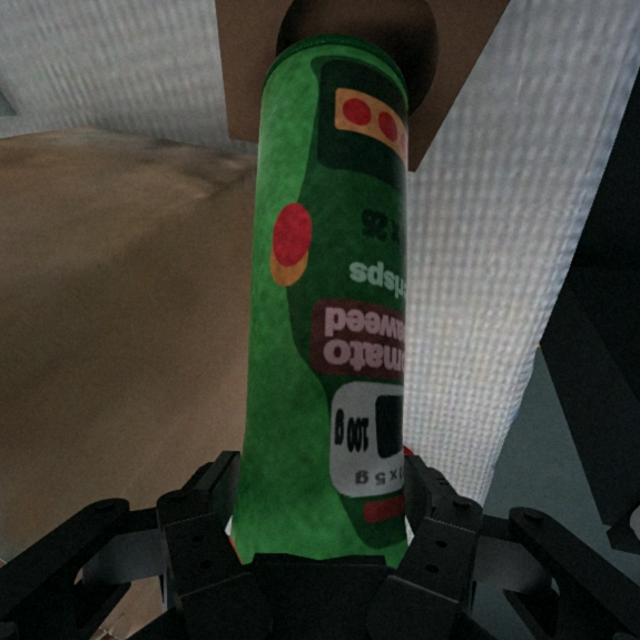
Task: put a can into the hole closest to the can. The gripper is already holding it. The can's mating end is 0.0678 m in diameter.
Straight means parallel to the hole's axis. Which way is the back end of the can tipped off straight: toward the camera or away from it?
The back end is tipped away from the camera.
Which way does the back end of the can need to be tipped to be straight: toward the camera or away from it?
The back end needs to be tipped toward the camera.
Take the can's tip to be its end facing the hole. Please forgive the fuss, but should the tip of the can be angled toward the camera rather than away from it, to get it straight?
No
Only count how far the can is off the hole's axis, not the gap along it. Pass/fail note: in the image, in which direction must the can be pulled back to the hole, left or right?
Right
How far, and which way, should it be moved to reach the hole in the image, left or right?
9.0 mm right
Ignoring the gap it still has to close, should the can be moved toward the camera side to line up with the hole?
Yes
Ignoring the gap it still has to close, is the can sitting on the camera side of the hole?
No
